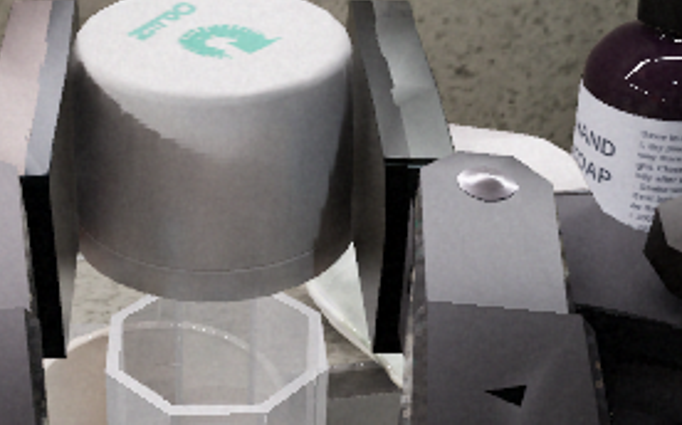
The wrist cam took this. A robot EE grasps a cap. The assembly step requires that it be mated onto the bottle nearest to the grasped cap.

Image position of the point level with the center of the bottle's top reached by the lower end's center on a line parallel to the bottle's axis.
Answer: (213, 329)
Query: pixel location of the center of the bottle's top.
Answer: (216, 342)
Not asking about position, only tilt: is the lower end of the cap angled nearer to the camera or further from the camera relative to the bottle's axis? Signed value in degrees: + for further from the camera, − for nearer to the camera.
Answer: 1
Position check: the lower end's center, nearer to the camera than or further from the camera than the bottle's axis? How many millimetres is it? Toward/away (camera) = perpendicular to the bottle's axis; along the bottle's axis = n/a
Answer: Further, 2 mm
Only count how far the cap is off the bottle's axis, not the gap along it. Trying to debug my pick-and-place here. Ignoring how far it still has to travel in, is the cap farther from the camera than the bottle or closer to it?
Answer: Farther
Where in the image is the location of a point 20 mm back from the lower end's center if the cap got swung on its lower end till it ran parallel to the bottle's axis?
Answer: (213, 60)
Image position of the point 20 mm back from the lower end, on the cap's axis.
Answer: (212, 61)
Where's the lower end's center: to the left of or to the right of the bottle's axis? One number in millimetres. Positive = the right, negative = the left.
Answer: 0
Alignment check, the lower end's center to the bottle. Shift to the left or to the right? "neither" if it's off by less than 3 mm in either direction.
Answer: neither
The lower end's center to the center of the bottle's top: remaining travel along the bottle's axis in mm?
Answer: 15 mm
